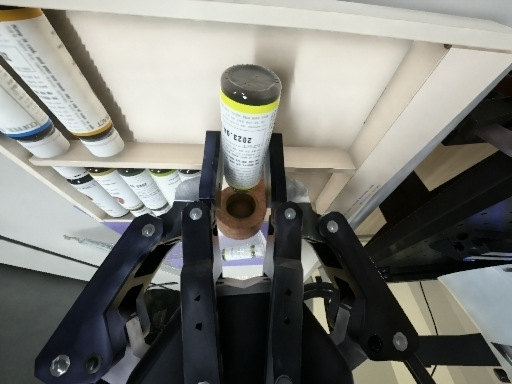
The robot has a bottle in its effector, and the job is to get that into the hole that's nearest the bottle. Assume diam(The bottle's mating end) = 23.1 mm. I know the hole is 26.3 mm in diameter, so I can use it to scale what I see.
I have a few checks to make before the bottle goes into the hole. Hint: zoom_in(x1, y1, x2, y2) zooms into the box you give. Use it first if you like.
zoom_in(90, 40, 350, 300)
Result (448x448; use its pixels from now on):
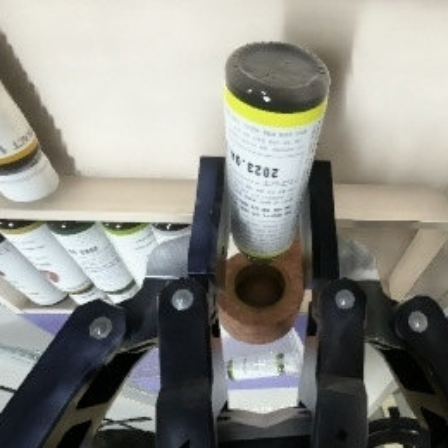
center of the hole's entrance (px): (259, 284)
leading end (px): (261, 247)
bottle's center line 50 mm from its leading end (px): (271, 142)
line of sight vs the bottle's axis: 34.3 degrees
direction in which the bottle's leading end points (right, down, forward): [-0.12, 0.52, 0.84]
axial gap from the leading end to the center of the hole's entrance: 34.0 mm
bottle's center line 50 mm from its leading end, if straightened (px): (269, 134)
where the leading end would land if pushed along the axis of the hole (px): (258, 290)

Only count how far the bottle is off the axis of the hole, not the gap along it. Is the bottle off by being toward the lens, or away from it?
Toward the lens, 3.8 mm.

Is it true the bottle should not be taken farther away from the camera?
No

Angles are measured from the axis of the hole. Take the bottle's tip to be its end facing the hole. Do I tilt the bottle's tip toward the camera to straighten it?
Yes.

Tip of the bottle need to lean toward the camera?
Yes
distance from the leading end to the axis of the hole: 3.8 mm
